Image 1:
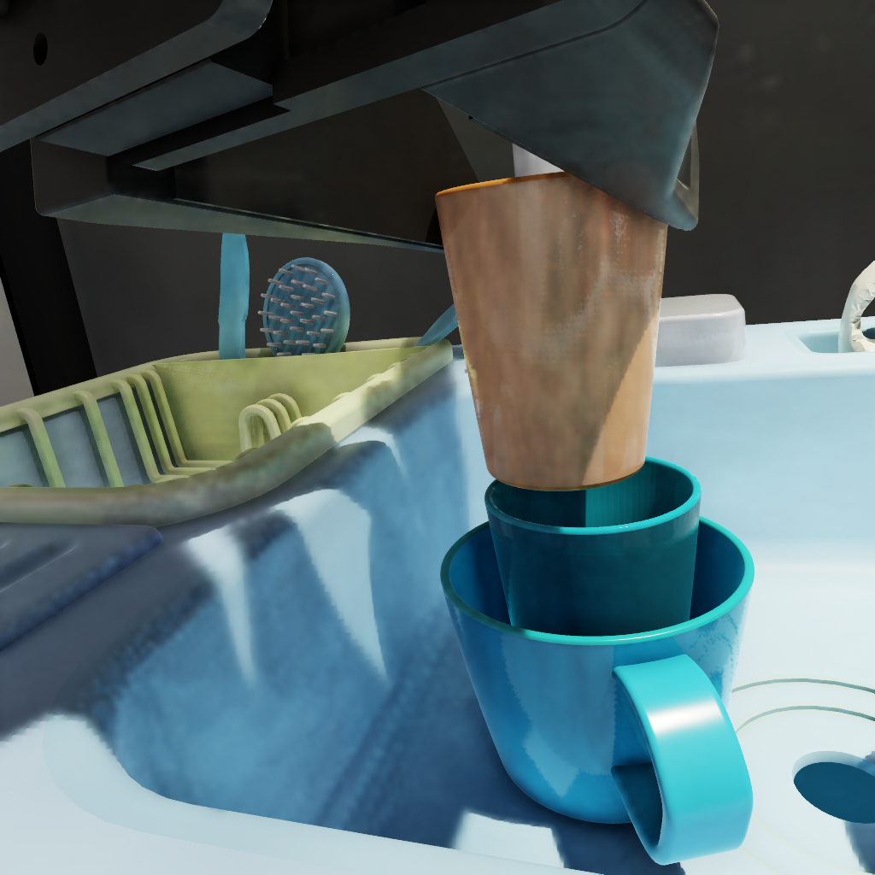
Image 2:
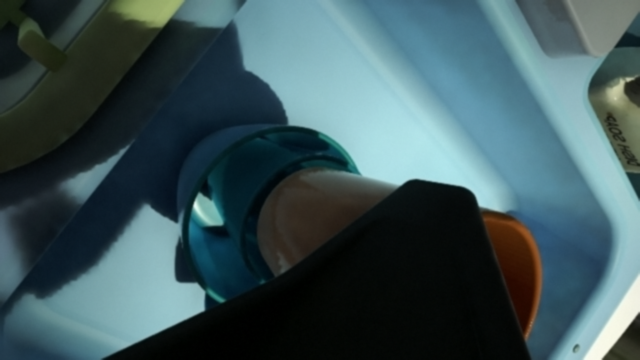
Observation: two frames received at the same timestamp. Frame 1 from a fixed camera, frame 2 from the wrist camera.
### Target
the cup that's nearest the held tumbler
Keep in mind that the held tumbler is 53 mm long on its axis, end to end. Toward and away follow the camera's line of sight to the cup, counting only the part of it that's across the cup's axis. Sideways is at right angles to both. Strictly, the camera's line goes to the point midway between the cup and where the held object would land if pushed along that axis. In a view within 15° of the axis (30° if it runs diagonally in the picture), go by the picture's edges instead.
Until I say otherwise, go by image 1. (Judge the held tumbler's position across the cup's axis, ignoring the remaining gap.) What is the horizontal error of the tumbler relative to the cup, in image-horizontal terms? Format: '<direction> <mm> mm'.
left 4 mm
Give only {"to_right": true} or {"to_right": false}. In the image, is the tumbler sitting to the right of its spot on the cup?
{"to_right": false}
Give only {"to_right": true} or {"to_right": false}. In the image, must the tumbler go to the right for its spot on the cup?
{"to_right": true}
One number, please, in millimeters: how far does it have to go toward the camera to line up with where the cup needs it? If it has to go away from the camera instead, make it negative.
+2 mm
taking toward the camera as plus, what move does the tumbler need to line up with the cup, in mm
+2 mm
